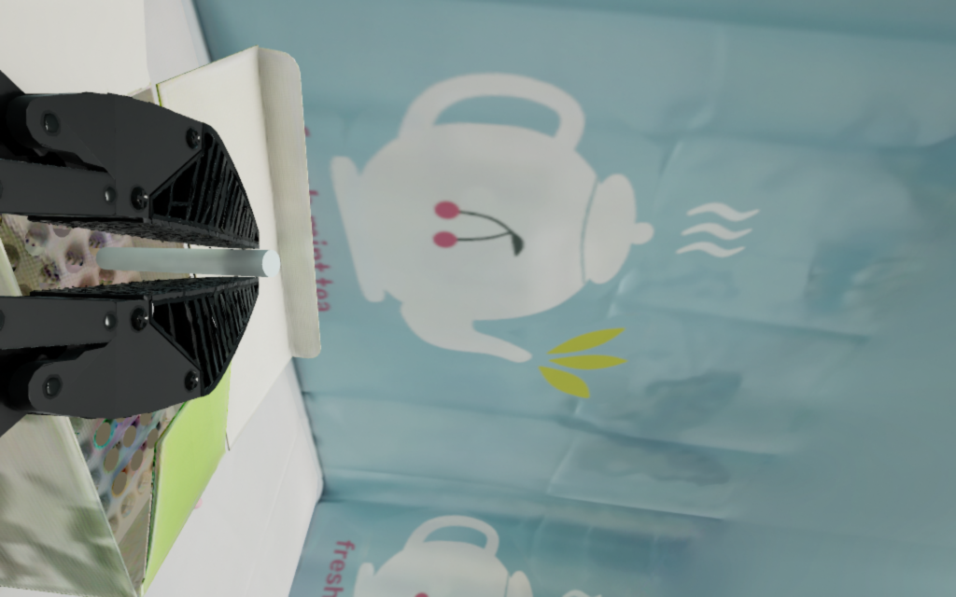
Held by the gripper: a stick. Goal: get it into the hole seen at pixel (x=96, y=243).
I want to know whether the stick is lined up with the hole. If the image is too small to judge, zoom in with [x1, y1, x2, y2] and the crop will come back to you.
[50, 170, 210, 330]
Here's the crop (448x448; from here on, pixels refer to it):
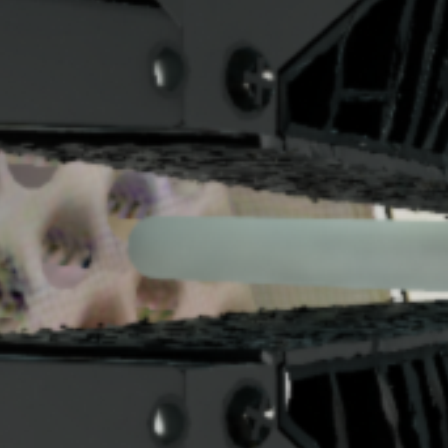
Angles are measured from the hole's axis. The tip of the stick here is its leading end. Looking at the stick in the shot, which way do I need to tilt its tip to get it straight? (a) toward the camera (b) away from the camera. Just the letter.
a
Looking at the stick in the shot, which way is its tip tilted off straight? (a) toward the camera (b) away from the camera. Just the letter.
b
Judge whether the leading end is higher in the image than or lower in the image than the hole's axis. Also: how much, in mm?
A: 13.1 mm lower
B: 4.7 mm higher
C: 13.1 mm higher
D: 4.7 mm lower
D
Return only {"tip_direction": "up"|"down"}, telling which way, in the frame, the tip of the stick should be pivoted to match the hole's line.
{"tip_direction": "up"}
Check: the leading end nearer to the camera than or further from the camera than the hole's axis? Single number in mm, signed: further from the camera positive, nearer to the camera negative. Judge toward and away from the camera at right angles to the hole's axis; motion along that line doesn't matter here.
-0.2
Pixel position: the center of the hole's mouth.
[129, 206]
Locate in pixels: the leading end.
[153, 247]
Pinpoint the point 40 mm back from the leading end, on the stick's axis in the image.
[404, 255]
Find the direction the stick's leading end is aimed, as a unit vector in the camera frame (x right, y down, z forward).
[-0.94, -0.05, 0.34]
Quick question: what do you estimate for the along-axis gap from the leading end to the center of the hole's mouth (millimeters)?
3.7 mm
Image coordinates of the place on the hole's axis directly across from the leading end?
[158, 209]
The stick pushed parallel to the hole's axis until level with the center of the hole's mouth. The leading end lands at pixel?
[124, 244]
